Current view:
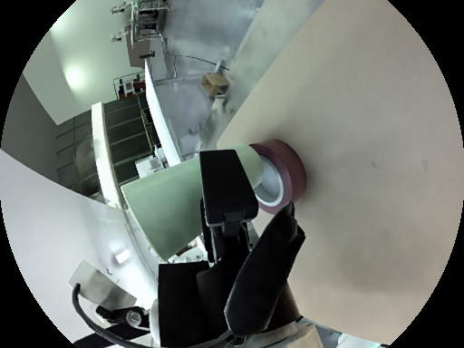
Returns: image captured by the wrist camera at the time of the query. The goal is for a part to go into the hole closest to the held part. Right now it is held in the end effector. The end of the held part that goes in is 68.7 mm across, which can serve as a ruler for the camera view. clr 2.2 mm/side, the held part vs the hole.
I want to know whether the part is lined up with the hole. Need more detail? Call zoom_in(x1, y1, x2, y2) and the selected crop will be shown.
zoom_in(80, 70, 310, 300)
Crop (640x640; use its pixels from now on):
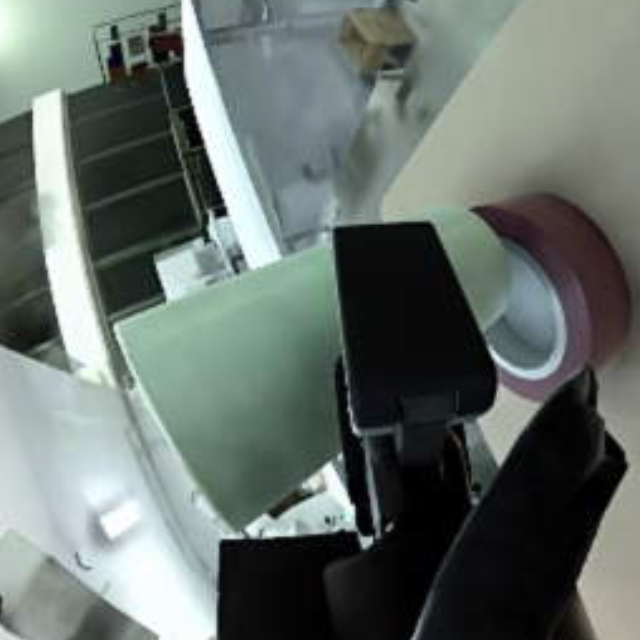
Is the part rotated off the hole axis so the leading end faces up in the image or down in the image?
up
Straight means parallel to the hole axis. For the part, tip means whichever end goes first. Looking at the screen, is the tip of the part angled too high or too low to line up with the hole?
Too high
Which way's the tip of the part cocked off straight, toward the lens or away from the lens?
Away
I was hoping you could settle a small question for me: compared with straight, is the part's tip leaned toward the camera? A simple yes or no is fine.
No
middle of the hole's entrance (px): [506, 310]
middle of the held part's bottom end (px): [462, 264]
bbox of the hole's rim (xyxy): [464, 246, 556, 369]
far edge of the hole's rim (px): [474, 321]
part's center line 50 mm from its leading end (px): [390, 306]
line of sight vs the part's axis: 48.7°
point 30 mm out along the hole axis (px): [464, 331]
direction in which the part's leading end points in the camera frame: [0.71, -0.41, 0.58]
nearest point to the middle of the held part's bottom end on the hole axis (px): [482, 322]
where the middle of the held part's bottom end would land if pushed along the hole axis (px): [487, 254]
